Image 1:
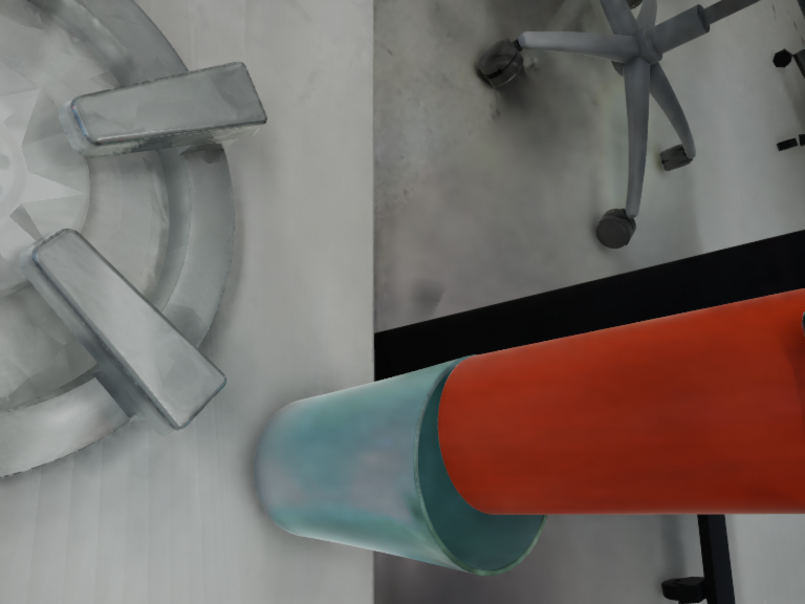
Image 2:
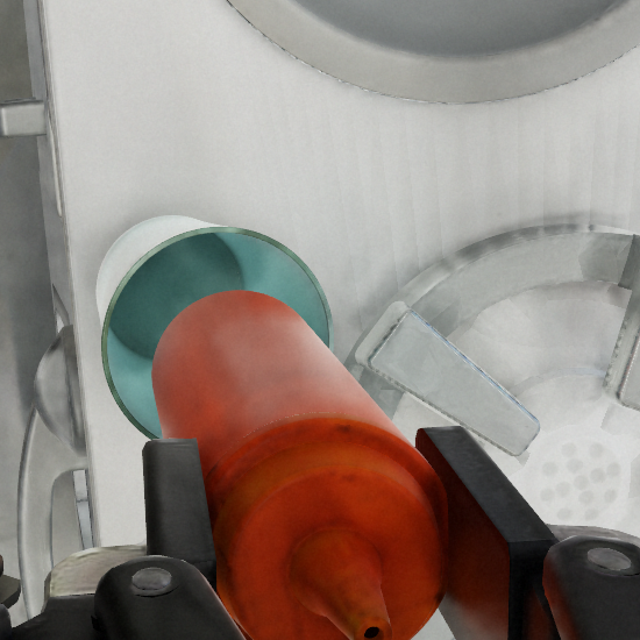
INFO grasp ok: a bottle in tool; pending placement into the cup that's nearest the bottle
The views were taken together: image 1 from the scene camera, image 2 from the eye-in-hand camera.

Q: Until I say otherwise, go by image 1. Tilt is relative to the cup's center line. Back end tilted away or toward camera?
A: away
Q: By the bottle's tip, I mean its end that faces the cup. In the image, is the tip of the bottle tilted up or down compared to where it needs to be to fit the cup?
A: down
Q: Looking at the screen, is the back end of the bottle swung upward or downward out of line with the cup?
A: upward
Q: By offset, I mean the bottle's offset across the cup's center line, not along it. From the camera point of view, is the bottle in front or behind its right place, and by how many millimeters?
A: In front, 2 mm
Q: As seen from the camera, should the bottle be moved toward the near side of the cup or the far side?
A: far
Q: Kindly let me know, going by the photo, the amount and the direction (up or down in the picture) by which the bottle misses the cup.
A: Up, 6 mm
